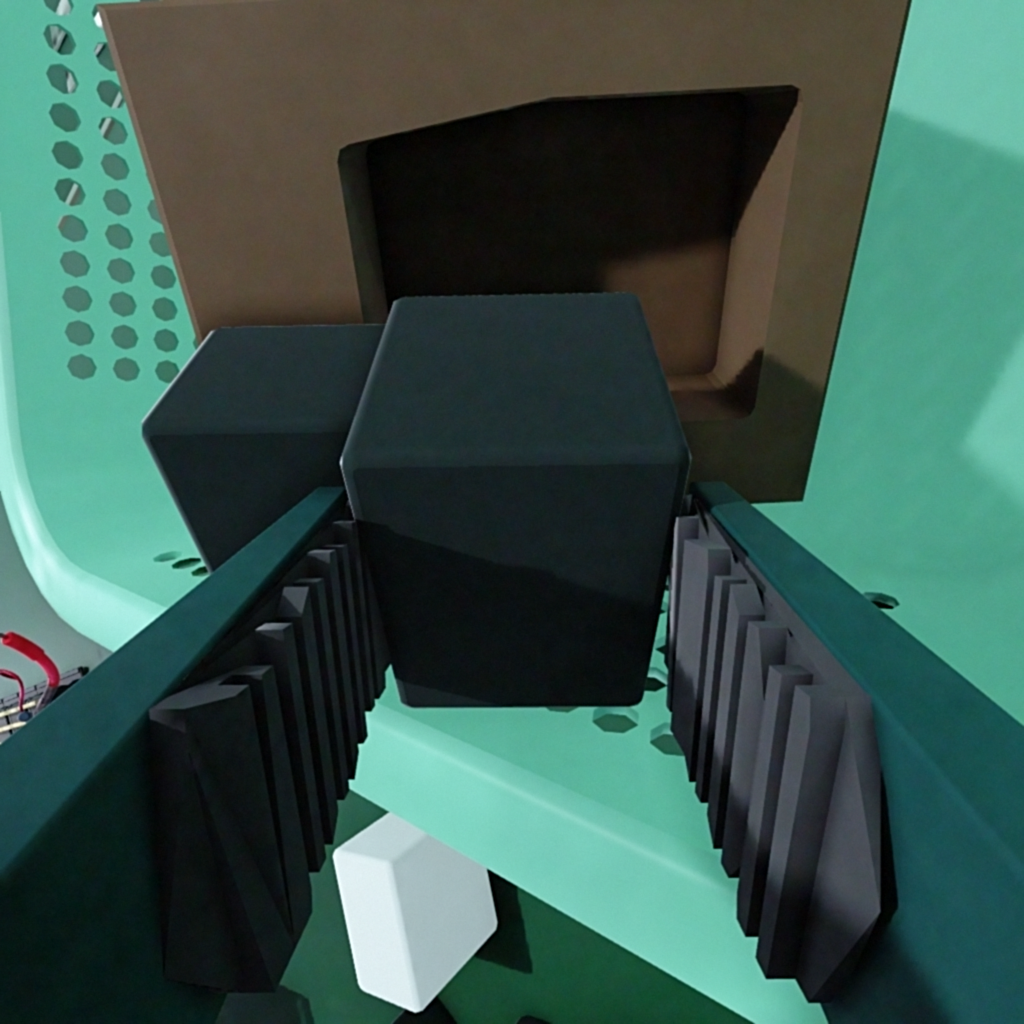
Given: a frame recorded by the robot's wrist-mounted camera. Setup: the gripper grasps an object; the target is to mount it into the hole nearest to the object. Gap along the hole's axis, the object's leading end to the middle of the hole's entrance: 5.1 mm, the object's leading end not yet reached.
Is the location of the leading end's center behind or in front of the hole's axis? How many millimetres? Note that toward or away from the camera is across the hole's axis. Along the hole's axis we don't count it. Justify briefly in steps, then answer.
Leading end at [435, 428], hole at [567, 282]
Gap along the axis ≈ 5.1 mm
Pushed straight in, it lands at [438, 416]
Its miss has a component of 133.0 px away from the viewer
Scale that way ≈ 6.07 px/mm
Offset = 133.0 / 6.07 = 21.9 mm
=> behind, 21.9 mm

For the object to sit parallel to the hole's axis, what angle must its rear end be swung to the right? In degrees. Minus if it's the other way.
1

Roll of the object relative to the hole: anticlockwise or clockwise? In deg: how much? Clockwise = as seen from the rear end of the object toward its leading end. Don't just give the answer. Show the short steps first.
Across its leading end, its midline runs from [248, 431] to [625, 425]
Matched to the hole, that would run from [249, 434] to [626, 422]
So it's rolled about 1° clockwise
=> clockwise, 1 degree

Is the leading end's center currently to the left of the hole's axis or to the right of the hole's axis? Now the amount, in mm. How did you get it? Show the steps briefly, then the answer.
Leading end at [435, 428], hole at [567, 282]
Gap along the axis ≈ 5.1 mm
Pushed straight in, it lands at [438, 416]
Its miss has a component of 129.4 px to the left
Scale that way ≈ 6.17 px/mm
Offset = 129.4 / 6.17 = 21.0 mm
=> left, 21.0 mm

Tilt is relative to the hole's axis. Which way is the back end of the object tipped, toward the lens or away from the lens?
Away from the lens

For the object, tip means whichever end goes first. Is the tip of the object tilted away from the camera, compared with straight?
No

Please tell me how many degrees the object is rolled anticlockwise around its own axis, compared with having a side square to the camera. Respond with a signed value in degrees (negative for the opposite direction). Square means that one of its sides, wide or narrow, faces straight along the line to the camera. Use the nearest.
14
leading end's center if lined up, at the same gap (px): [570, 290]
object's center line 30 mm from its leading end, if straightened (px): [416, 526]
